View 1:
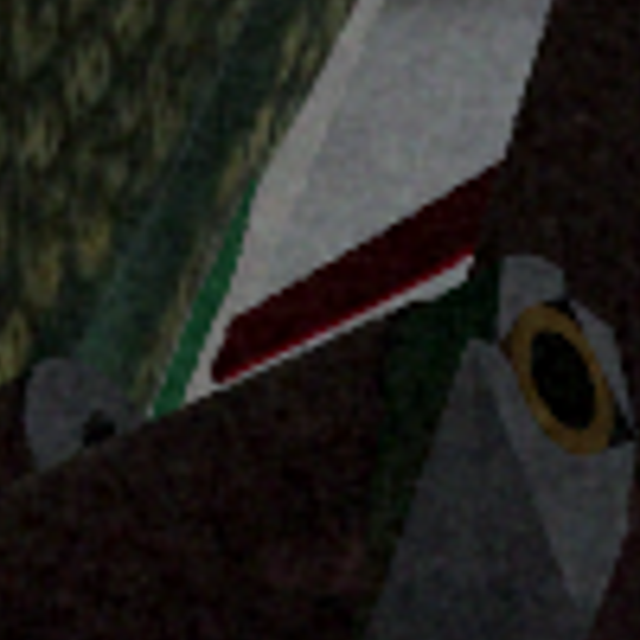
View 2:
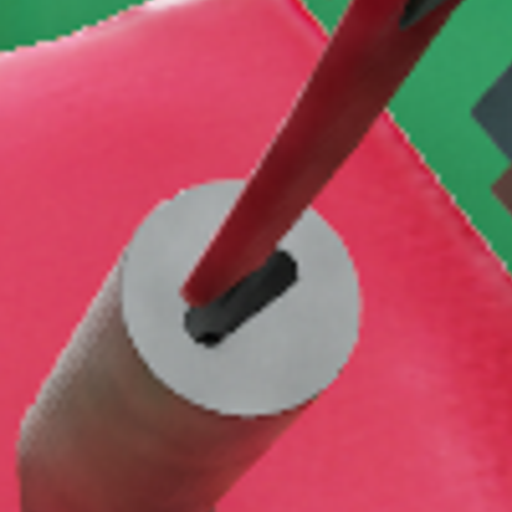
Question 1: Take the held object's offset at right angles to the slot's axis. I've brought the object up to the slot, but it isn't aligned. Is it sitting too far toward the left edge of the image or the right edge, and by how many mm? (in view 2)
The left edge, 4 mm
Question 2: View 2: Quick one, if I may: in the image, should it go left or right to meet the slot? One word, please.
right
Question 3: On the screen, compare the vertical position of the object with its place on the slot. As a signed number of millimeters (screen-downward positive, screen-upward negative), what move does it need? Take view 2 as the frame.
-2 mm
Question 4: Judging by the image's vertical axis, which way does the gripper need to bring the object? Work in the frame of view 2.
Up
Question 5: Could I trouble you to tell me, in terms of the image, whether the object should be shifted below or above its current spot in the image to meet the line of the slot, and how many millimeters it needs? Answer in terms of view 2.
Above, 2 mm
